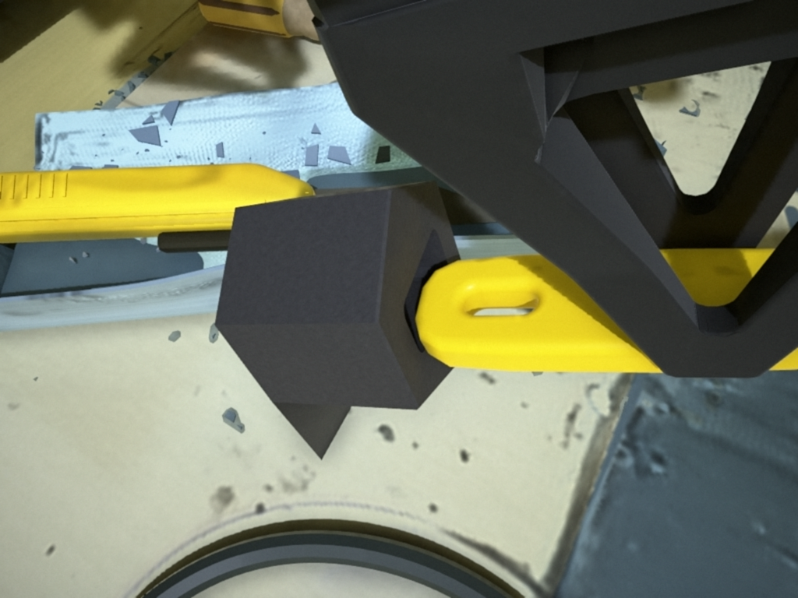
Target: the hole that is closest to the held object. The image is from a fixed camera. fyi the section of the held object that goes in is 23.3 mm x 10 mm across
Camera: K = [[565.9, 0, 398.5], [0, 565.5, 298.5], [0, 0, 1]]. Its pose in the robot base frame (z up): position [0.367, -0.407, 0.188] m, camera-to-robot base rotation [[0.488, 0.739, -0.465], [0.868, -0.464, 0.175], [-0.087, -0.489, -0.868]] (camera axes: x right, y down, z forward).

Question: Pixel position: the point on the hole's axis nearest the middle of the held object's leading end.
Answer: [430, 288]
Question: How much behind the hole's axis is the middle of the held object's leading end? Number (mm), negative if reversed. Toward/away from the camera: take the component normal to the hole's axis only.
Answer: -4.6
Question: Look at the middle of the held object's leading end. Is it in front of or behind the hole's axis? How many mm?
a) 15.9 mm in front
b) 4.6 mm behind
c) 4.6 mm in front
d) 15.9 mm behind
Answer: c
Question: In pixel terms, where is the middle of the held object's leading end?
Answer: [423, 312]
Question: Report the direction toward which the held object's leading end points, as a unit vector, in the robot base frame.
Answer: [-0.62, -0.73, -0.29]
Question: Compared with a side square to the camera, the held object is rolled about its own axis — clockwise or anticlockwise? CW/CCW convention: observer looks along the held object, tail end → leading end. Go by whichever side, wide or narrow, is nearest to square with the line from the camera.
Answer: Clockwise
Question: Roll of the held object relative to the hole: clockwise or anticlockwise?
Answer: Anticlockwise
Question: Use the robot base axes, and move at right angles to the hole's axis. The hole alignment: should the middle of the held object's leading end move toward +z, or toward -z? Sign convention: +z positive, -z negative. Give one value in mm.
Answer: -1.3
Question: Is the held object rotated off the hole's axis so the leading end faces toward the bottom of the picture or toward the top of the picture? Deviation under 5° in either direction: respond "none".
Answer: none
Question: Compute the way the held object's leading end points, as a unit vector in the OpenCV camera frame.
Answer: [-0.91, 0.02, 0.41]
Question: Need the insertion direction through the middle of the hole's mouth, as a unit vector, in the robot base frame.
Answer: [-0.61, -0.73, -0.29]
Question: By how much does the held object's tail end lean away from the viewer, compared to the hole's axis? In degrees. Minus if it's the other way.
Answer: 0
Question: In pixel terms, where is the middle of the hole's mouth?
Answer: [428, 288]
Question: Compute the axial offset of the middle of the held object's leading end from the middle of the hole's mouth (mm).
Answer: 0.4 mm
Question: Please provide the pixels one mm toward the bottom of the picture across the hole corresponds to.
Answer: 4.4
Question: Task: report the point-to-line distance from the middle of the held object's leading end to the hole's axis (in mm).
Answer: 7.0 mm
